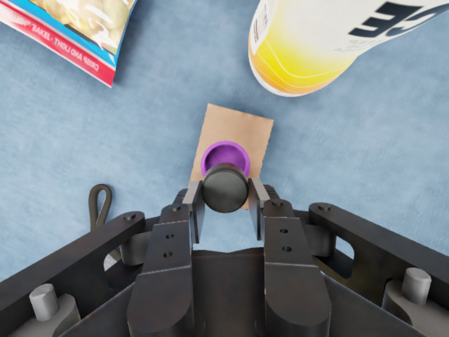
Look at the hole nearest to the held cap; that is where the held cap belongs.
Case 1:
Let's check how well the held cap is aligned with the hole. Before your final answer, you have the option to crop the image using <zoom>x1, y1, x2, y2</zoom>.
<zoom>140, 130, 280, 270</zoom>
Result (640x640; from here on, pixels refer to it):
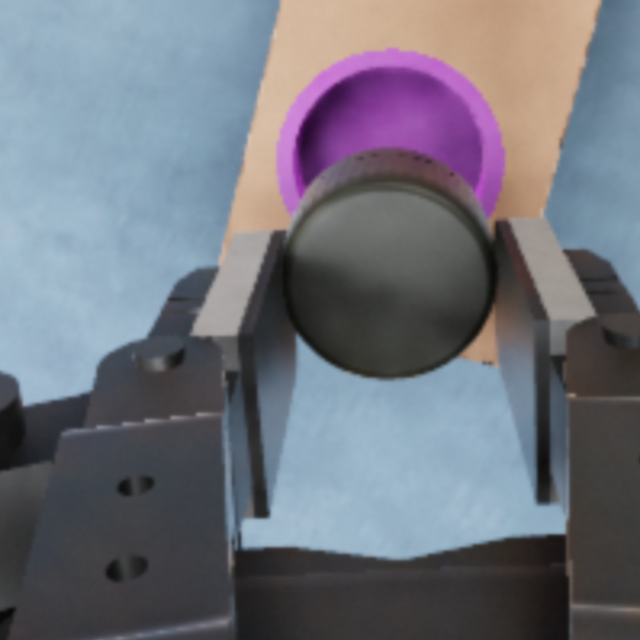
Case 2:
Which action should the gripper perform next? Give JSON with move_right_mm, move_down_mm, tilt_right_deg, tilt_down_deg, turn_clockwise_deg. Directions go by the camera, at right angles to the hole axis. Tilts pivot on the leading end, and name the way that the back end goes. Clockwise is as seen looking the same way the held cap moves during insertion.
{"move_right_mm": 0.0, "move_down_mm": -10.1, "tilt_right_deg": 0, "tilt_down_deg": -8, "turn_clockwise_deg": 0}
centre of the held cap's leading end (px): [389, 243]
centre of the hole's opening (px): [390, 163]
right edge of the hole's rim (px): [487, 163]
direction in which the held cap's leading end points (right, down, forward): [0.02, -0.25, 0.97]
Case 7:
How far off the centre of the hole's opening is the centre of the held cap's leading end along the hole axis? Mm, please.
Can't tell exactly from nearly end-on: probably 1 to 19 mm. A look from the side would help.
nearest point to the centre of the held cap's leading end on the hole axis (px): [389, 174]
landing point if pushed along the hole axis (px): [390, 225]
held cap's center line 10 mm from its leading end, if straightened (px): [389, 255]
